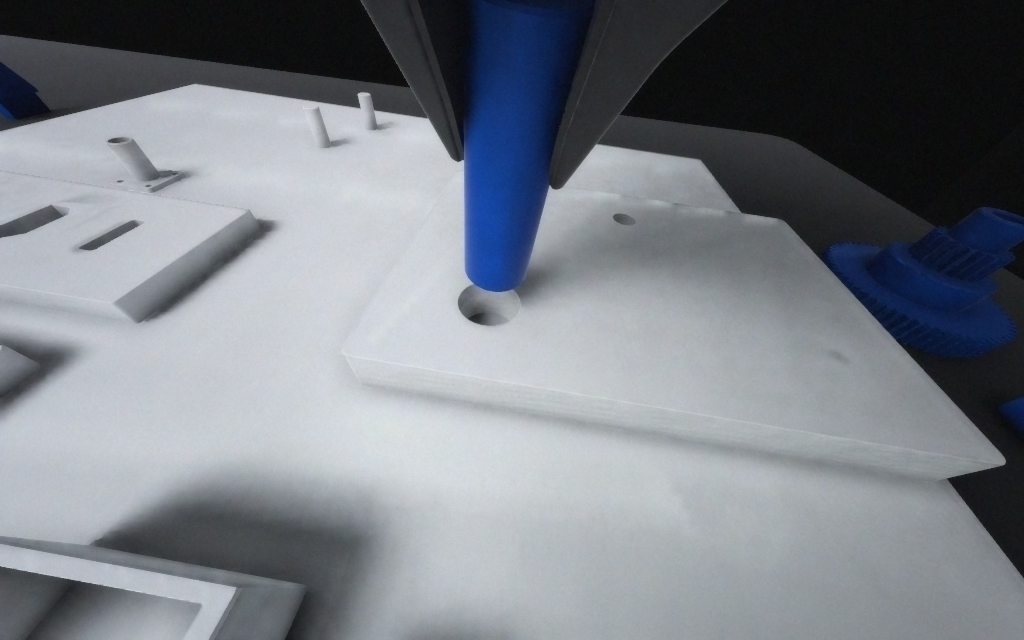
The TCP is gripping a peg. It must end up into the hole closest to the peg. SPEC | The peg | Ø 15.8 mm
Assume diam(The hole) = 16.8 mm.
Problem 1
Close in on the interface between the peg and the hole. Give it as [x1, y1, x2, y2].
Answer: [250, 0, 770, 520]
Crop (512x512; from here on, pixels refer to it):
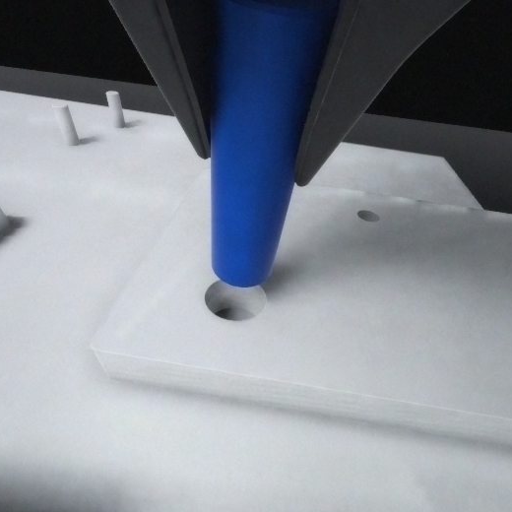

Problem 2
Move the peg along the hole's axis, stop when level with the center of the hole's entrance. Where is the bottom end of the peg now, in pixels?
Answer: x=240, y=293

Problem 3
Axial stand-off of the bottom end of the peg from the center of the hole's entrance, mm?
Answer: 10.6 mm

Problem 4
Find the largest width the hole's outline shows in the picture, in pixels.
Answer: 61

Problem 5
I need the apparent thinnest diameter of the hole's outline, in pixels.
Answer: 43

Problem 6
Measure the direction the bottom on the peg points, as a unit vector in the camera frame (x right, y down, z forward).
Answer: [-0.13, 0.53, 0.84]

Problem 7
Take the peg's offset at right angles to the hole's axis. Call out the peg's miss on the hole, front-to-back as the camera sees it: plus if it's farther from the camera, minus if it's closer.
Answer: +1.6 mm

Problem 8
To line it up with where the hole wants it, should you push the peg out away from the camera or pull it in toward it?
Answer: Pull in

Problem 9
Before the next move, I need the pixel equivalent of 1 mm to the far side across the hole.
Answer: 2.5

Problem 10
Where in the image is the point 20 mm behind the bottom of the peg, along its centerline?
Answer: x=250, y=197

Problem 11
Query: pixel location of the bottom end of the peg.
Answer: x=242, y=264

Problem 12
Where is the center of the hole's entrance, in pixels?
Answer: x=235, y=297

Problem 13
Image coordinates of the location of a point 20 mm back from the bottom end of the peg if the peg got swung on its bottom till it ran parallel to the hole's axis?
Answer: x=247, y=188

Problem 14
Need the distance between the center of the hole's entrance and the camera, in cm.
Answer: 8.3 cm

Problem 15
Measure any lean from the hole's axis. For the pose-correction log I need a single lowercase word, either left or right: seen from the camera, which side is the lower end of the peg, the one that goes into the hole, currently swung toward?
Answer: left

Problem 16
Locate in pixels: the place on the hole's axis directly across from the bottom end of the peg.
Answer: x=237, y=267

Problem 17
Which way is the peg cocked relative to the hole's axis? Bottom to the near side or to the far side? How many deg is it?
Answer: 10 degrees to the far side
